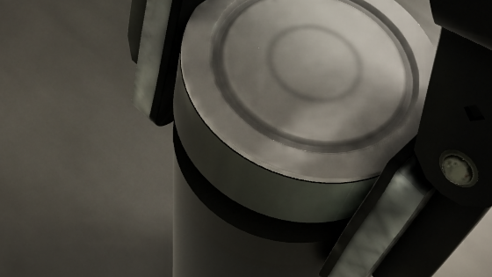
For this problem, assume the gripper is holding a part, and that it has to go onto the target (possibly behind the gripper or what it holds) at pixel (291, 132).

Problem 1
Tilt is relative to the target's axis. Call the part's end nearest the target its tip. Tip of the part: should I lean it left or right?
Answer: Right.

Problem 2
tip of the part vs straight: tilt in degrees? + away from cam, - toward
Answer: -3°

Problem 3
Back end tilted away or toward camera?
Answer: away
